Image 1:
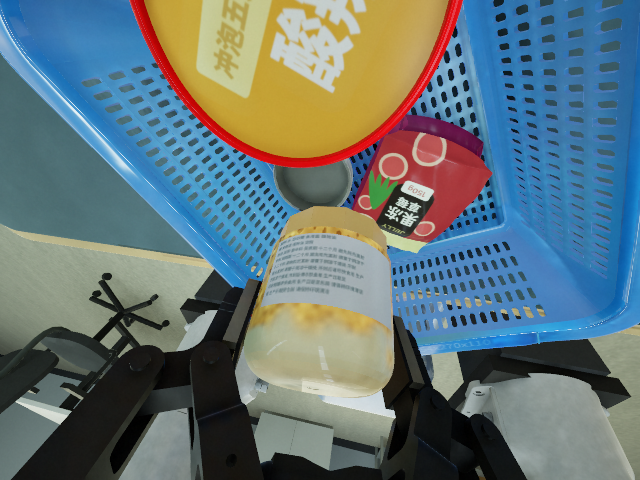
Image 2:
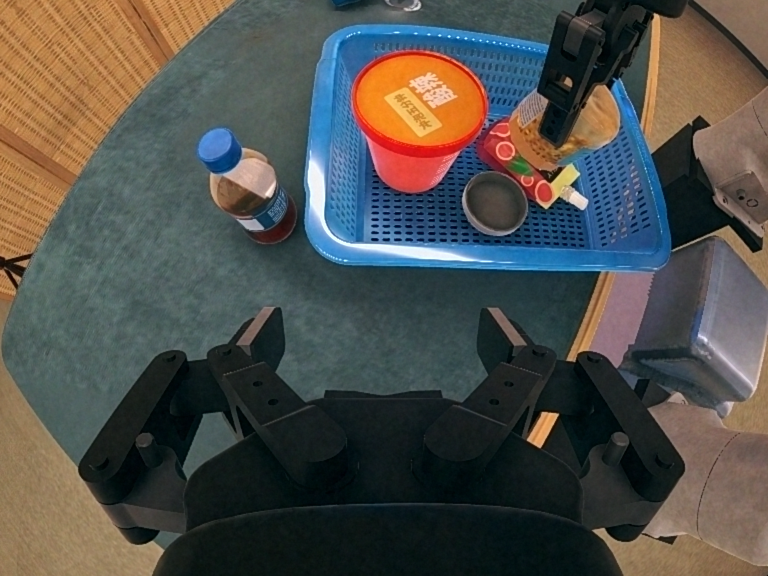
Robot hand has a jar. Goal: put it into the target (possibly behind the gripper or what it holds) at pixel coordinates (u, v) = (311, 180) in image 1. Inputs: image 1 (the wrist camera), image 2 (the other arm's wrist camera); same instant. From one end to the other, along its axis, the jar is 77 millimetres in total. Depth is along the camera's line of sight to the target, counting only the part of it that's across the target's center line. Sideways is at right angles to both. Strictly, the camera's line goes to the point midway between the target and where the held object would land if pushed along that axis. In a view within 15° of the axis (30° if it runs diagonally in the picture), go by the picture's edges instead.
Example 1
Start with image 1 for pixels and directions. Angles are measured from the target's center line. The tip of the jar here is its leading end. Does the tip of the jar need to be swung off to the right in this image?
Yes.

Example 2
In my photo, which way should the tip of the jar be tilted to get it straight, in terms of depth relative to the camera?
Away from the camera

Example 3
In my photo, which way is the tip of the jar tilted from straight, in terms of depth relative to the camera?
Toward the camera

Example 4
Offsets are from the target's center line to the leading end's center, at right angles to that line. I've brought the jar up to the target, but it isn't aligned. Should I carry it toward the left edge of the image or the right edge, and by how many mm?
The left edge, 30.4 mm
